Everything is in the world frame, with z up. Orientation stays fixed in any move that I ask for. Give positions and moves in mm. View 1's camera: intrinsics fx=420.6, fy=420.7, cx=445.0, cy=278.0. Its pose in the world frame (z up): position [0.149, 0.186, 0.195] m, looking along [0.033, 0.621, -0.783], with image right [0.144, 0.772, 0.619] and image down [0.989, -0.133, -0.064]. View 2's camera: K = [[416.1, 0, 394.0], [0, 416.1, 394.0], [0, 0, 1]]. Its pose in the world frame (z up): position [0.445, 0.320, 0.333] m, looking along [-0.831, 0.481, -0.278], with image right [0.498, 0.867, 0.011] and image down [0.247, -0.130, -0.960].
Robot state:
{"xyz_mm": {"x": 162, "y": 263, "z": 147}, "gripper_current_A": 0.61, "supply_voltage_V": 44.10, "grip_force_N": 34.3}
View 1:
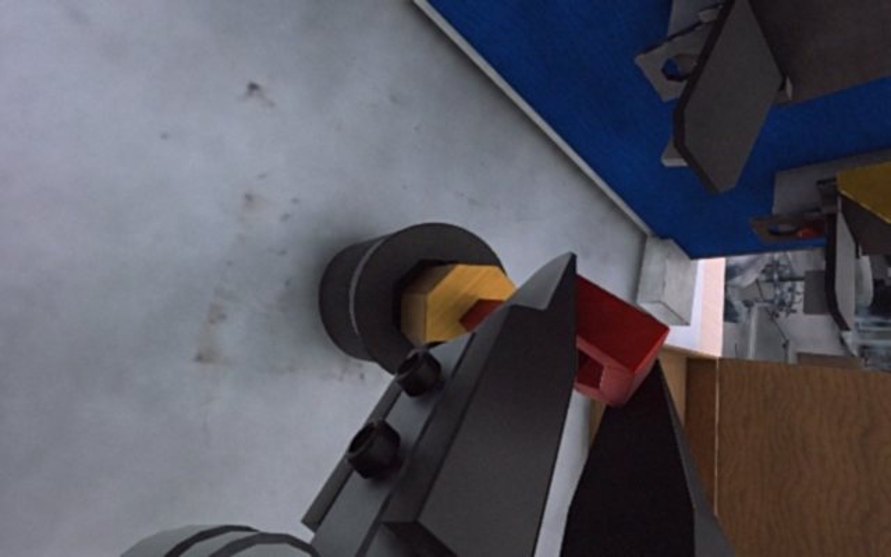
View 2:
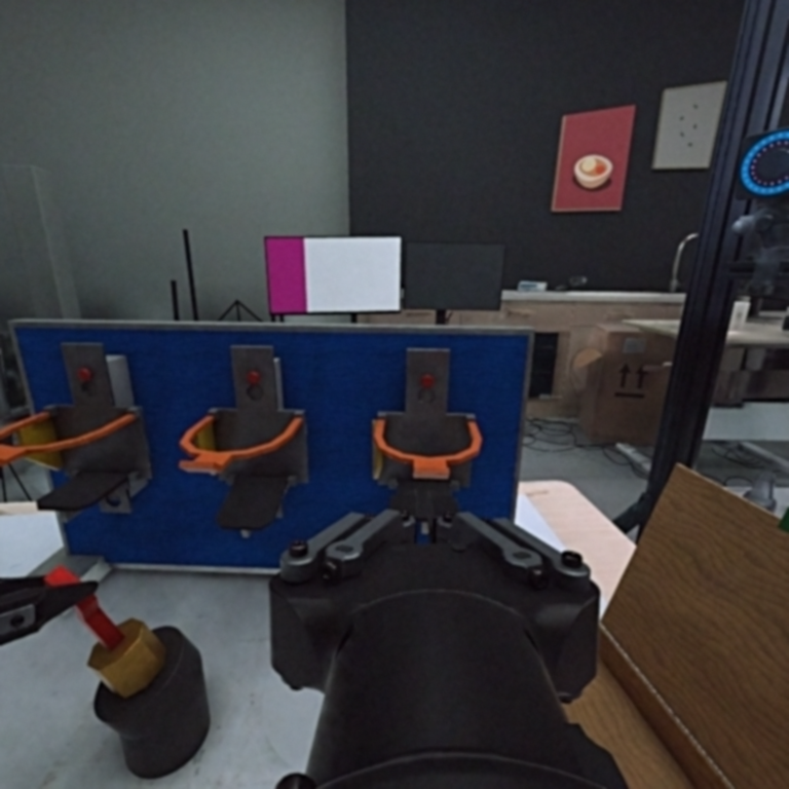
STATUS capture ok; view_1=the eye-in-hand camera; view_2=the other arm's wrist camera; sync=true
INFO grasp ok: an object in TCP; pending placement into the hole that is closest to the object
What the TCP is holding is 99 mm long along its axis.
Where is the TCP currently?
{"x": 162, "y": 263, "z": 147}
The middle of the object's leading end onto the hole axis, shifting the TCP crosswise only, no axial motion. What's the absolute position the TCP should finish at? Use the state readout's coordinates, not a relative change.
{"x": 159, "y": 261, "z": 146}
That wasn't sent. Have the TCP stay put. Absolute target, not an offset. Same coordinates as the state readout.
{"x": 162, "y": 263, "z": 147}
